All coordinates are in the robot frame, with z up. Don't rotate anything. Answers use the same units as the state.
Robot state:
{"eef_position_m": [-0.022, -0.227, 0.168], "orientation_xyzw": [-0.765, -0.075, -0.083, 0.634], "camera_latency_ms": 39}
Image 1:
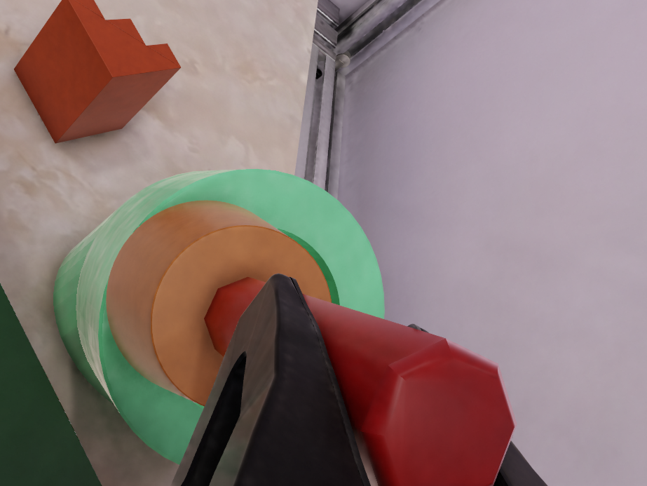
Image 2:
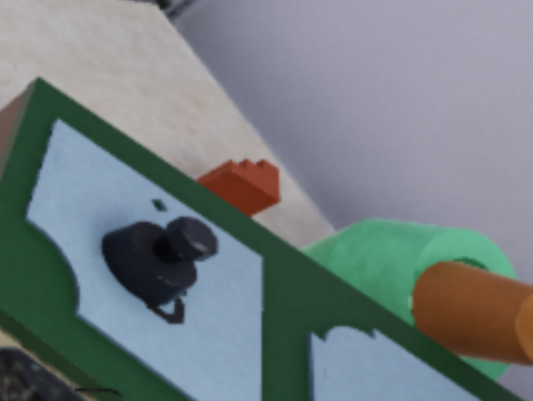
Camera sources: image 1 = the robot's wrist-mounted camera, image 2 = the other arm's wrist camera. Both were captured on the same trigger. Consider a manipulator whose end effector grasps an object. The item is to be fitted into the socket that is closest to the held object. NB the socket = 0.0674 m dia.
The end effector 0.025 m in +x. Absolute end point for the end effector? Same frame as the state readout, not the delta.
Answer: [0.003, -0.227, 0.168]
